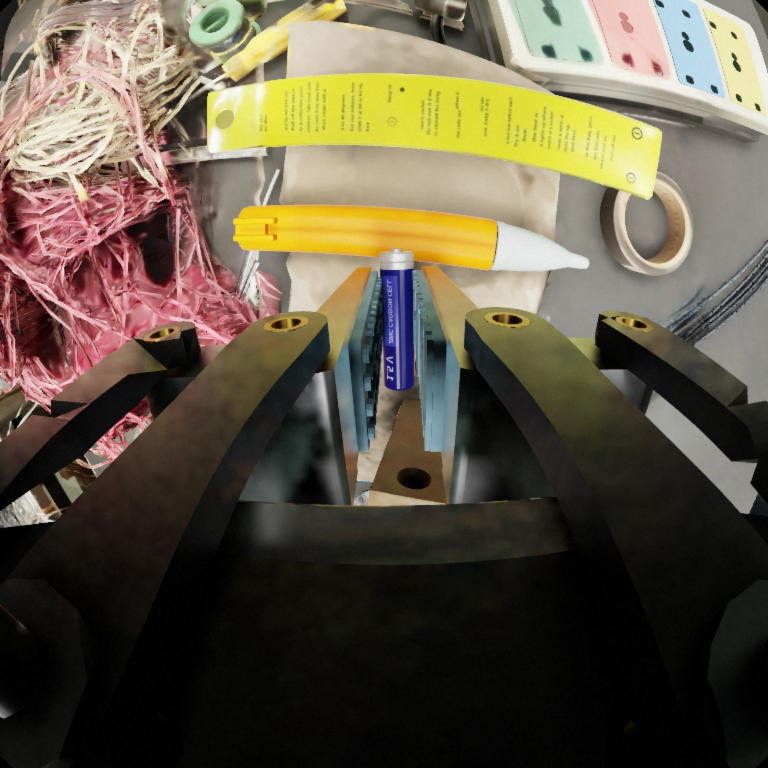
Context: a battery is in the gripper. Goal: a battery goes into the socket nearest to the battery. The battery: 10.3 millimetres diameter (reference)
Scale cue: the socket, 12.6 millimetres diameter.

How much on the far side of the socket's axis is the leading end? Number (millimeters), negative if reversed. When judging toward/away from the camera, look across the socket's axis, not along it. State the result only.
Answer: 7.0

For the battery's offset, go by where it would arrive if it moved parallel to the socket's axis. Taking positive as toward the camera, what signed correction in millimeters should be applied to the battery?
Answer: +7.0 mm

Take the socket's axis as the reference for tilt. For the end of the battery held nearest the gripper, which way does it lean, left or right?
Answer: left

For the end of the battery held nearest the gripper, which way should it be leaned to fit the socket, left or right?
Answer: right

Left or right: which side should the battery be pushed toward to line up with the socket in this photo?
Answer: right

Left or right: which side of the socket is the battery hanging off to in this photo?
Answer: left
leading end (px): (399,384)
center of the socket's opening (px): (414,478)
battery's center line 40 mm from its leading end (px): (396,263)
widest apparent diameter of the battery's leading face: 31 px
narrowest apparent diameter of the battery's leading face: 13 px
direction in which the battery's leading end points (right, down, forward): [0.04, 0.92, 0.40]
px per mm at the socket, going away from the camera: 1.7
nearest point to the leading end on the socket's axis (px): (426,397)
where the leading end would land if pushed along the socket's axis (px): (390,463)
